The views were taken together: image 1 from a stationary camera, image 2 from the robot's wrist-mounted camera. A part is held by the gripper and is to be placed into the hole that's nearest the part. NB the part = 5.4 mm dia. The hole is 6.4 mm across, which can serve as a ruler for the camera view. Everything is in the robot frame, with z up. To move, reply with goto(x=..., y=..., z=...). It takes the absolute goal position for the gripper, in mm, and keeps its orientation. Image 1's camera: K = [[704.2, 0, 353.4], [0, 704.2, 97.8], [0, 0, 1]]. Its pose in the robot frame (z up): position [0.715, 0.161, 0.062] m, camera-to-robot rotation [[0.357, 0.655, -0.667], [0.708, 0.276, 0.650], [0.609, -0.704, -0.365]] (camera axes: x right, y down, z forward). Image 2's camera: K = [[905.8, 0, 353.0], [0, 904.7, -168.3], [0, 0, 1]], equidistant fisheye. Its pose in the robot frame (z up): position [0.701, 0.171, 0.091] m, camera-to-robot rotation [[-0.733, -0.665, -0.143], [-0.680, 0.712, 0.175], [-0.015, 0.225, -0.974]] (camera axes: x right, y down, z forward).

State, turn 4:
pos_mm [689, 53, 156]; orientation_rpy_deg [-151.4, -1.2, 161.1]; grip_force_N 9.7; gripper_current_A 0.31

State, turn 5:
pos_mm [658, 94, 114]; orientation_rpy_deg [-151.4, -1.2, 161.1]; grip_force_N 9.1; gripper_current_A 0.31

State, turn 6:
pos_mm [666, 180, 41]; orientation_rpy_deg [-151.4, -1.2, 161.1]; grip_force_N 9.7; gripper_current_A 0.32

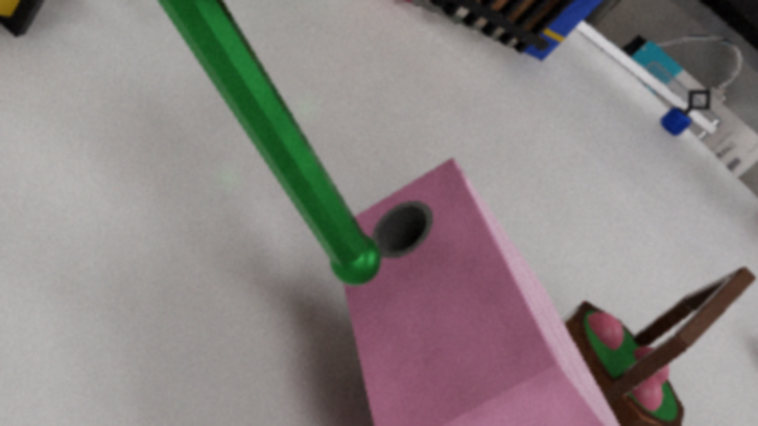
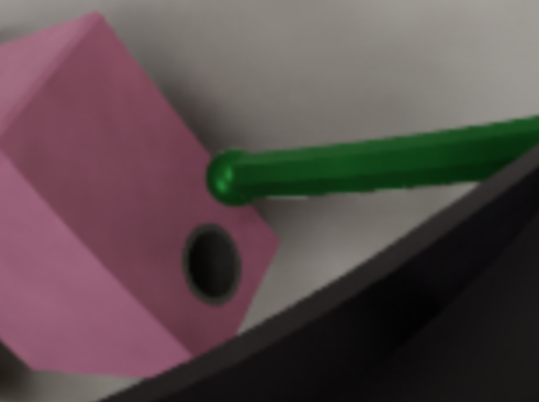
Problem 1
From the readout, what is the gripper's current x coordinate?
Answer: 666 mm

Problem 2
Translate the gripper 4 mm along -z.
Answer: goto(x=666, y=180, z=37)

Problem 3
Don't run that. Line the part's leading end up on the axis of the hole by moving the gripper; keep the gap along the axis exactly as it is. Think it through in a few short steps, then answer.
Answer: Now at [666, 180, 41]
Move by [-6, 4, 4]
x: 666 - 6 = 660
y: 180 + 4 = 184
z: 41 + 4 = 45
Answer: goto(x=660, y=184, z=45)

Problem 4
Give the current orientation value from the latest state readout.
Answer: [-151.4, -1.2, 161.1]
